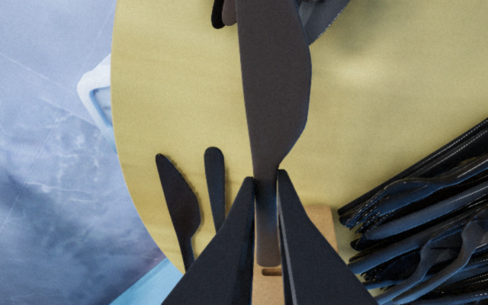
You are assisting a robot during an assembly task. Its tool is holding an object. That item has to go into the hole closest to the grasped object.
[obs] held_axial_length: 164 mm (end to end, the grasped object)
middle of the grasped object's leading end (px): [269, 263]
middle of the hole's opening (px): [274, 272]
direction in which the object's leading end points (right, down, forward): [0.07, 0.69, 0.72]
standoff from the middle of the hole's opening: 8.6 mm
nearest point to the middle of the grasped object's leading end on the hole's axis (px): [274, 264]
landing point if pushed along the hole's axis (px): [269, 271]
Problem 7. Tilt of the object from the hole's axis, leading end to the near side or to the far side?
far side
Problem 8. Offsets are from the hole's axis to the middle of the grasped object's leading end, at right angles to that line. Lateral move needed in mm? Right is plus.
2.9 mm
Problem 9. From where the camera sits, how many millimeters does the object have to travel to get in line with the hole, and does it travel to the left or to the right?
2.9 mm, to the right
